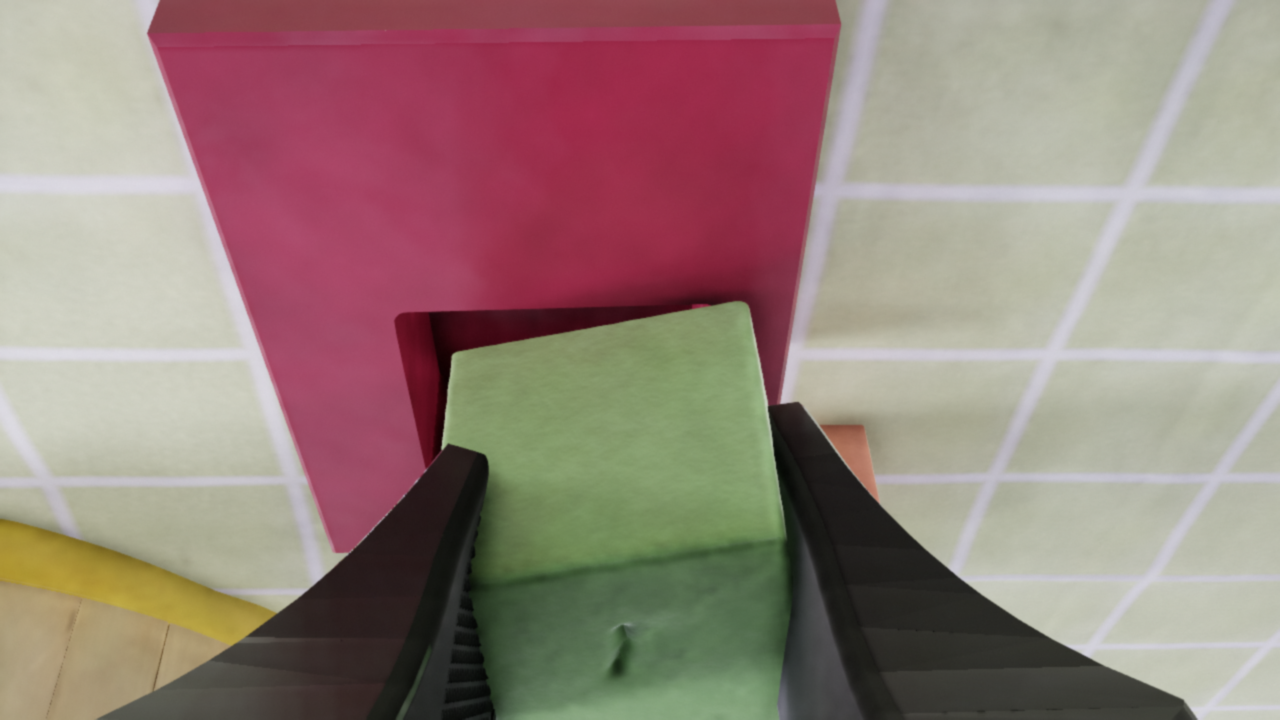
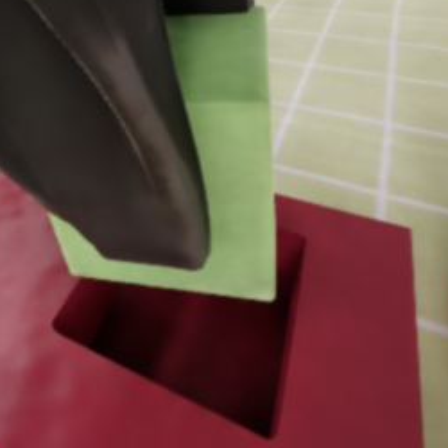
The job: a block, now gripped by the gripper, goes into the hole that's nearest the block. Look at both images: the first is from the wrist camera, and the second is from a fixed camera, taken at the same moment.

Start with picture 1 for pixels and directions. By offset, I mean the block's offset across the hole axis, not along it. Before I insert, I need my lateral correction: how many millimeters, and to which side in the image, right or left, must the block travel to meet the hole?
8.6 mm, left

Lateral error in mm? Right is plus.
8.6 mm

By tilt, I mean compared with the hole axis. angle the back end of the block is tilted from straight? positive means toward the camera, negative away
+5°

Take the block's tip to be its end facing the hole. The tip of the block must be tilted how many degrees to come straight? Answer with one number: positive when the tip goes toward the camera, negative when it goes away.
+5°

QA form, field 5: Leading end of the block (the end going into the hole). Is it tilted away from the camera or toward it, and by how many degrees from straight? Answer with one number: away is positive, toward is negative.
5°

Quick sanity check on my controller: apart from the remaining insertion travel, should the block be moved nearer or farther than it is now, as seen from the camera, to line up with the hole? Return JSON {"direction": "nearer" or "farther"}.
{"direction": "farther"}

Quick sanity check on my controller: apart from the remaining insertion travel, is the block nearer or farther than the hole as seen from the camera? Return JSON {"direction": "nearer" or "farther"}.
{"direction": "nearer"}

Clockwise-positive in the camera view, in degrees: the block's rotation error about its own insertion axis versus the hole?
-12°

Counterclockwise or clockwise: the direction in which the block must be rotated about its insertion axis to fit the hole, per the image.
clockwise
